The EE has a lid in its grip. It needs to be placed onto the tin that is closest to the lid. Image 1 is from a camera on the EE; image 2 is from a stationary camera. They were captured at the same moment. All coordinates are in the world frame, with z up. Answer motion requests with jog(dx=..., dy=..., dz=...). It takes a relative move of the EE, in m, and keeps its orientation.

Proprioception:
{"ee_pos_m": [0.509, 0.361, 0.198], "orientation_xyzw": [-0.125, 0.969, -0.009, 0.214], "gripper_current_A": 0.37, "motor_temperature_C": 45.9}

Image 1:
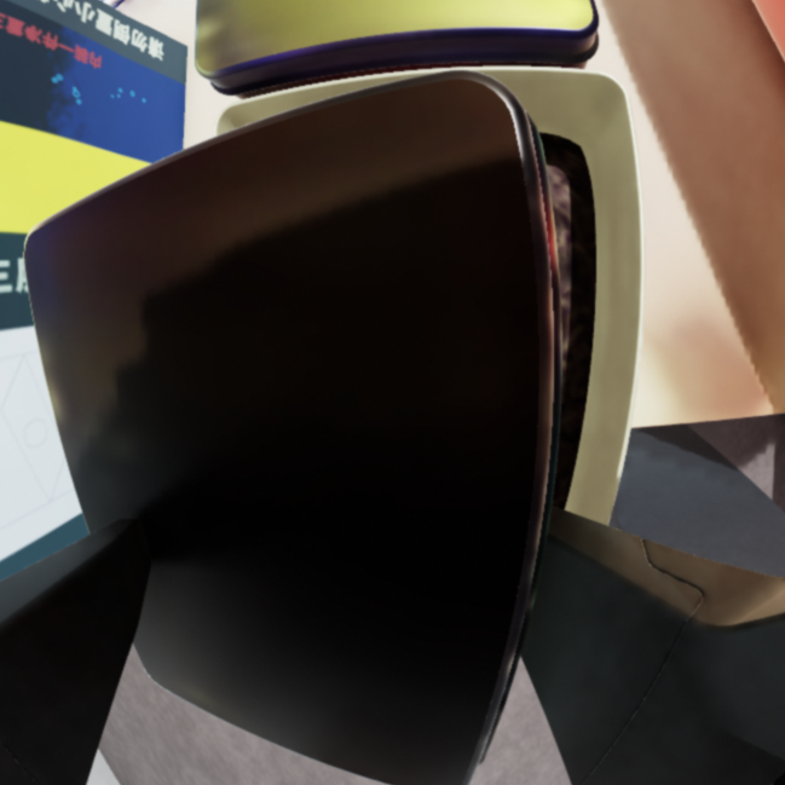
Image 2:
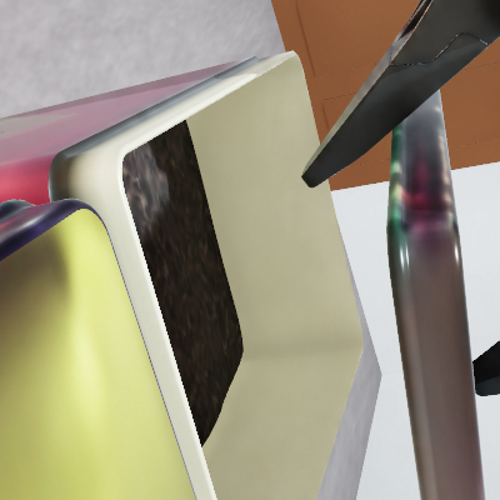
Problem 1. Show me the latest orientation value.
[-0.125, 0.969, -0.009, 0.214]
